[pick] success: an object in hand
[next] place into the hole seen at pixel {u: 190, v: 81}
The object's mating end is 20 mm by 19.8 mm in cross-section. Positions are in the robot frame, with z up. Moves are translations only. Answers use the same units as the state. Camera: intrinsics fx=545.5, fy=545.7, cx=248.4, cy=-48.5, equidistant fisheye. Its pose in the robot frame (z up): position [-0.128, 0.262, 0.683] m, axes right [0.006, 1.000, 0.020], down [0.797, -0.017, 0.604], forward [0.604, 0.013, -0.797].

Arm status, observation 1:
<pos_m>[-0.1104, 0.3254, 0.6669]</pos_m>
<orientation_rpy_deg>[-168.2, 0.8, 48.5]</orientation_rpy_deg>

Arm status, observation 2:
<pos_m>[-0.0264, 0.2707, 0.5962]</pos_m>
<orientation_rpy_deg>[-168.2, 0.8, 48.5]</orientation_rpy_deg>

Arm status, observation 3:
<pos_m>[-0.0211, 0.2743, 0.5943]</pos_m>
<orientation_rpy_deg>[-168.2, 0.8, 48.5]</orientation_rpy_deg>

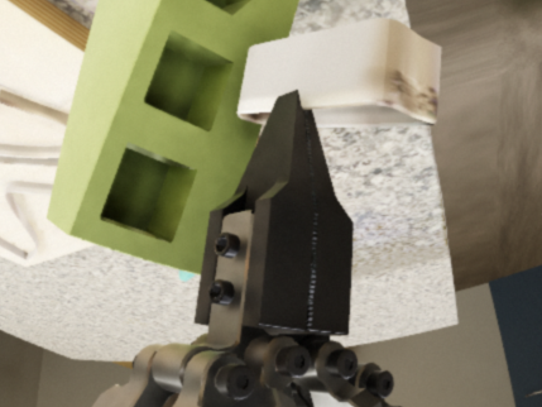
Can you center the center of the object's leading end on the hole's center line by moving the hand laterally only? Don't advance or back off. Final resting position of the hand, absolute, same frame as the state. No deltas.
[-0.0295, 0.2613, 0.5976]

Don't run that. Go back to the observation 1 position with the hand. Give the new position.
[-0.1104, 0.3254, 0.6669]
